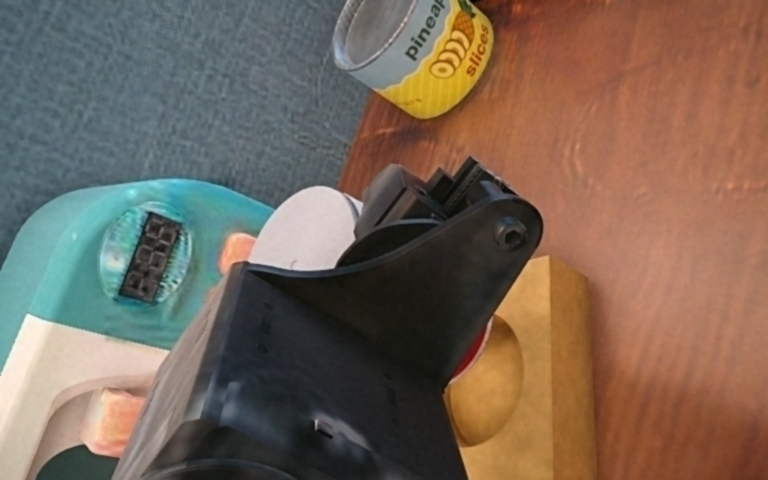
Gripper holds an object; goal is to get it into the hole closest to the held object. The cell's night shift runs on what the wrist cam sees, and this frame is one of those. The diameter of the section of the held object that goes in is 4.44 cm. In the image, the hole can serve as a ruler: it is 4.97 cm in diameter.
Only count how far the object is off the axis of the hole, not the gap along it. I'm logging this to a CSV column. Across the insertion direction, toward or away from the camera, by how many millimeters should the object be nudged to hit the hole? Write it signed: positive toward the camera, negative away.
-9.0
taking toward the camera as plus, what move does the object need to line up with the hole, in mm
-9.0 mm
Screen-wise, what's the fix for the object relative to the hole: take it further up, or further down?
Take it further down on the screen.
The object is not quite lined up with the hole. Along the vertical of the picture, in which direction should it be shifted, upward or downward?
Downward
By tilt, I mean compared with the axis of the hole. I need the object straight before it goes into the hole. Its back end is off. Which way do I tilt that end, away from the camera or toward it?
Away from the camera.
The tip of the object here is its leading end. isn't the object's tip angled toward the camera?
no
